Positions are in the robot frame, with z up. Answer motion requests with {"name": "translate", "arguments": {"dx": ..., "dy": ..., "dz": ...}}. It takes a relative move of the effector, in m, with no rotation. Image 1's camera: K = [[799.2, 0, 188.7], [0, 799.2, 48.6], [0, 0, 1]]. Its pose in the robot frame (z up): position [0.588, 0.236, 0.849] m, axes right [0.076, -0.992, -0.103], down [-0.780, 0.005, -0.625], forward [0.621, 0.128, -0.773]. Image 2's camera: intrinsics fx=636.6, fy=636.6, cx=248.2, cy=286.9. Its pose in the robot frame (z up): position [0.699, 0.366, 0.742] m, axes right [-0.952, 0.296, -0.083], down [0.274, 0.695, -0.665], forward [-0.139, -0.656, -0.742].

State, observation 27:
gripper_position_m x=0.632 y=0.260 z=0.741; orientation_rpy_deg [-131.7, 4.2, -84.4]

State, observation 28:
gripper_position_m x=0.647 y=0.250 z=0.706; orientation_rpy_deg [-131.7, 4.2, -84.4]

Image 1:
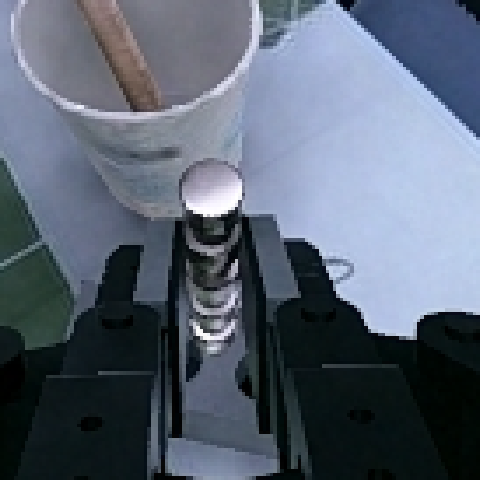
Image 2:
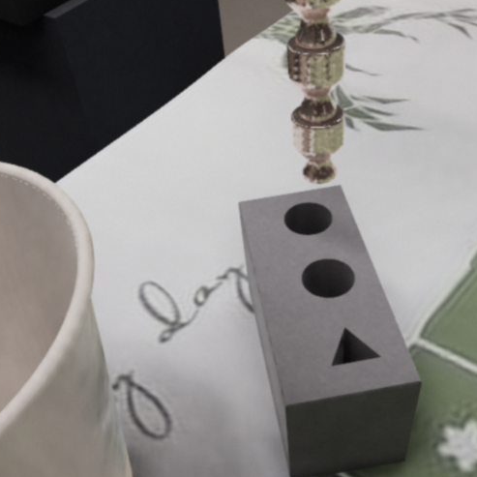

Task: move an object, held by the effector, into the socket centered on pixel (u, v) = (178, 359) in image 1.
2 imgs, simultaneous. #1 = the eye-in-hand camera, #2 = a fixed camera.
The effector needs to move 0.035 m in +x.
{"name": "translate", "arguments": {"dx": 0.035, "dy": 0.000, "dz": 0.000}}
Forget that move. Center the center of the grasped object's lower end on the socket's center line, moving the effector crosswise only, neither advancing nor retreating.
{"name": "translate", "arguments": {"dx": 0.002, "dy": 0.012, "dz": 0.000}}
